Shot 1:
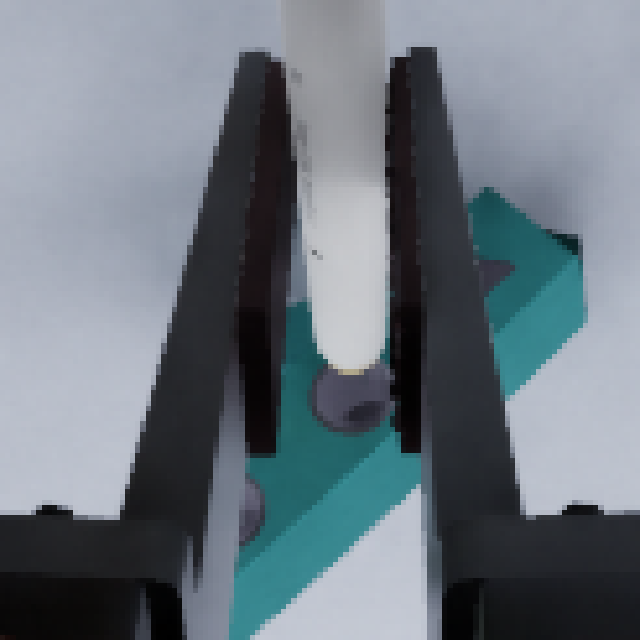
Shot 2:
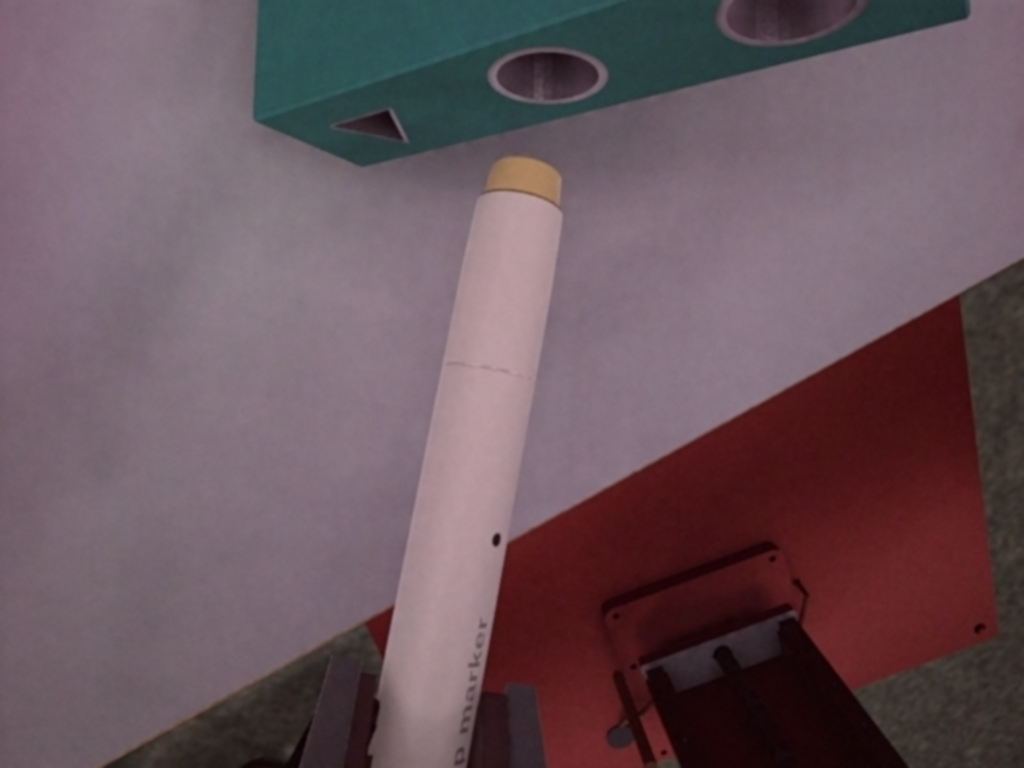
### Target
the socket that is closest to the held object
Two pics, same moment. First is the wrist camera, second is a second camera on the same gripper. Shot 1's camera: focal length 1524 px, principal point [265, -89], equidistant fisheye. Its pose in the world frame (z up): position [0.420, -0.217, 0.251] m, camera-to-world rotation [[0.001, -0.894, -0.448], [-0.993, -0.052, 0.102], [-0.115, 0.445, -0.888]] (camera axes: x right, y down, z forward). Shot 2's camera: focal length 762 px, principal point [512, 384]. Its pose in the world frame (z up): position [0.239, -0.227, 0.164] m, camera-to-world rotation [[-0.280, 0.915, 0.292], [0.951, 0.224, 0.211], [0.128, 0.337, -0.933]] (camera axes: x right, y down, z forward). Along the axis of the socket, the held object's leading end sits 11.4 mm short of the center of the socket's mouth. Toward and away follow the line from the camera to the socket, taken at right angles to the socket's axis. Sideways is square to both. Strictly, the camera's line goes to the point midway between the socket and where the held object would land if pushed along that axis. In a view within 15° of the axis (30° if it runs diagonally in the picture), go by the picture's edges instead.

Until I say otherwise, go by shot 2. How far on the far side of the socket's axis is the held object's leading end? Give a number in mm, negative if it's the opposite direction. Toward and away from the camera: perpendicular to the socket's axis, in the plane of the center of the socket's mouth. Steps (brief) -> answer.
Shot 2: leading end at [526, 170], socket at [547, 77]
Shot 1: leading end at [351, 349], socket at [352, 393]
Let g be the gap along the axis, d the offset away from shot 2's camera, and s the offset to the right in shot 2
s ≈ -2.4 mm
In shot 2 it looks 11.6 mm out along the axis: 0.9 g + 0.44 d + 0.01 s = 11.6
In shot 1 it looks 6.9 mm out along the axis: 0.42 g + 0.88 d + 0.22 s = 6.9
Solving: g = 11.5 mm, d = 3.0 mm
Answer: 3.0
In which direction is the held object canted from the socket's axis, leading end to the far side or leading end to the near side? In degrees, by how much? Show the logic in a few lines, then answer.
If it were straight, the held object would be seen about 70° from end-on
It's seen about 67° from end-on
Its back end leans 70 - 67 = 3° to the near side, so its leading end points to the far side
Answer: 3° to the far side
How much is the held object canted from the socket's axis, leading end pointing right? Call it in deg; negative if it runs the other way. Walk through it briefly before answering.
Leading end at [526, 170]
50 mm back along its center line: [456, 546]
If it were straight, that would be at [518, 549]
The difference has a component of 60.4 px left
At about 7.87 px/mm, that's 60.4 / 7.87 = 7.7 mm
Its back end leans asin(7.7 / 50) = 9° that way, so its leading end points right
Answer: 9
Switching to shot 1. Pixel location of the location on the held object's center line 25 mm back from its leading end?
[348, 290]
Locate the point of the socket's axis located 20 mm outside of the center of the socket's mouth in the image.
[330, 348]
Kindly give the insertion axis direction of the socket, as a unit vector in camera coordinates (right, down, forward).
[0.23, 0.64, 0.74]
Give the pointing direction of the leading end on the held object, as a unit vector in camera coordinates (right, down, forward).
[0.07, 0.62, 0.79]
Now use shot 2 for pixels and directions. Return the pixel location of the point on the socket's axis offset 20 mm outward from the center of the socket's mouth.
[544, 228]
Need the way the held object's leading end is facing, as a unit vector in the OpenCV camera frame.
[0.18, -0.97, 0.13]
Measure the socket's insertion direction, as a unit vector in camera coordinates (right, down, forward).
[0.02, -1.00, 0.07]
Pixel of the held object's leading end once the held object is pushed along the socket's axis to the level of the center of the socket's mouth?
[528, 88]
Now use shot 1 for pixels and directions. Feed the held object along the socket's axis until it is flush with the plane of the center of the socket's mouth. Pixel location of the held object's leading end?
[363, 374]
